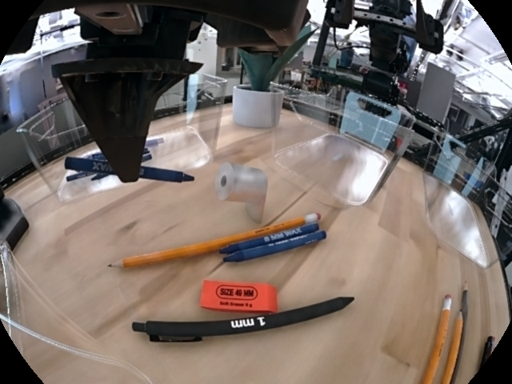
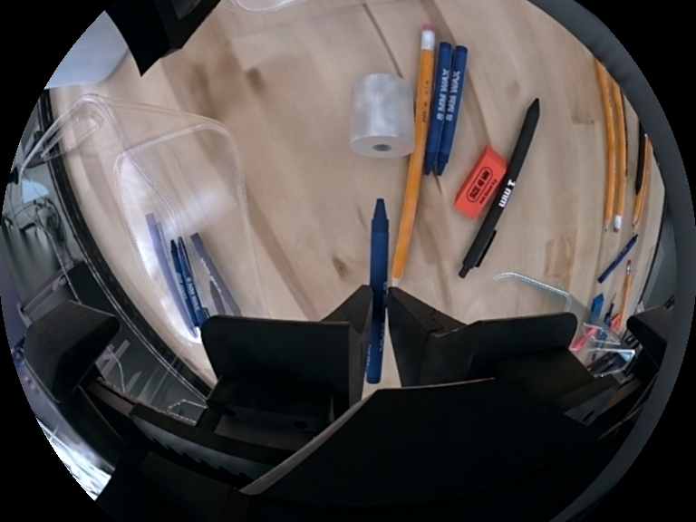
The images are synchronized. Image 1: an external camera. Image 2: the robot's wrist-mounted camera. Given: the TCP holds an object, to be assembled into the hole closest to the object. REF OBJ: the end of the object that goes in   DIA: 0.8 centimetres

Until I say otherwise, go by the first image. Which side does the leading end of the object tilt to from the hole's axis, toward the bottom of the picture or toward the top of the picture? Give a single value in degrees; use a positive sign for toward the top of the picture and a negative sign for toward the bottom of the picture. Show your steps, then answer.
Leading end at [194, 178]
50 mm back along its center line: [121, 169]
If it were straight, that would be at [122, 168]
The difference has a component of 1.0 px toward the bottom of the picture
At about 1.64 px/mm, that's 1.0 / 1.64 = 0.6 mm
Its back end leans asin(0.6 / 50) = 1° that way, so its leading end points toward the top of the picture
So: 1
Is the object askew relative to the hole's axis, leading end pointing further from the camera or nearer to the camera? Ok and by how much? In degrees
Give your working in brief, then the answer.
If it were straight, the object would be seen about 71° from end-on
It's seen about 70° from end-on
Its back end leans 71 - 70 = 1° nearer to the camera, so its leading end points further from the camera
So: Further, 1°
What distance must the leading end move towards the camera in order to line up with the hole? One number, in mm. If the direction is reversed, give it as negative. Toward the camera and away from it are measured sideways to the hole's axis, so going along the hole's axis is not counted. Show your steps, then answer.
The first image: leading end at [194, 178], hole at [223, 181]
The second image: leading end at [380, 198], hole at [382, 147]
Let g be the gap along the axis, d the offset away from the first image's camera, and s the offset downward in the first image
s ≈ 1.6 mm
In the first image it looks 20.6 mm out along the axis: 0.89 g + 0.46 d = 20.6
In the second image it looks -0.5 mm across the axis (right is positive): -0.91 d + 0.41 s = -0.5
Solving: g = 22.5 mm, d = 1.3 mm
So: 1.3
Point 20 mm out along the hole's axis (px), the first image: [198, 177]
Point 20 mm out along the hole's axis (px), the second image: [381, 191]
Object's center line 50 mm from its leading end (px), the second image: [377, 310]
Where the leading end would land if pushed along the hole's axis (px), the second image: [381, 149]
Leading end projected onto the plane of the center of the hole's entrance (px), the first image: [222, 183]
